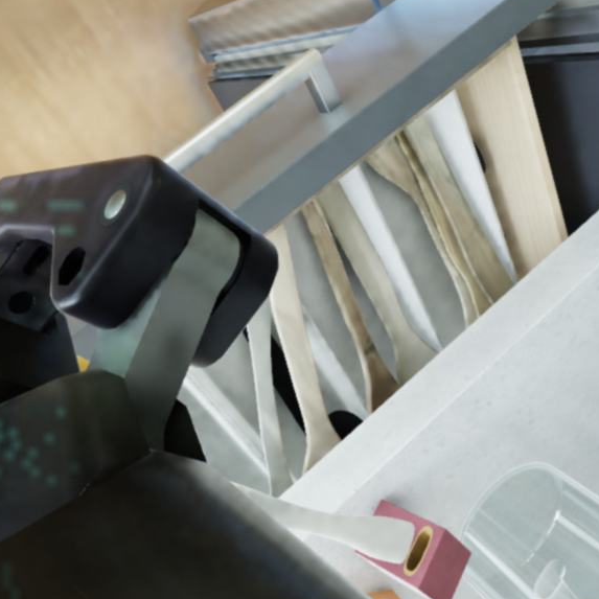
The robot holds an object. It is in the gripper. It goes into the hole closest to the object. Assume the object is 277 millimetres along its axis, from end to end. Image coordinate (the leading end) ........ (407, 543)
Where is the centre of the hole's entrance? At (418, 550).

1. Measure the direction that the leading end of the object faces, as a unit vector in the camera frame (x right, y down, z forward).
[0.65, 0.39, 0.65]
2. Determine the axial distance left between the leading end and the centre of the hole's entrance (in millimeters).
18.1
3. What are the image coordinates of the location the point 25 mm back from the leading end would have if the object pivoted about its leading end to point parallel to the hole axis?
(385, 525)
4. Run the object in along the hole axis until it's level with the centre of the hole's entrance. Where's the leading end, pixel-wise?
(422, 555)
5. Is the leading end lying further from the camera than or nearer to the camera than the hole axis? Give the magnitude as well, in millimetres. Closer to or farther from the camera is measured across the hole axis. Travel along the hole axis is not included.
3.6 mm nearer
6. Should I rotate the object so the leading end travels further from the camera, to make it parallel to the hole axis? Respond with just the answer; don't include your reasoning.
no
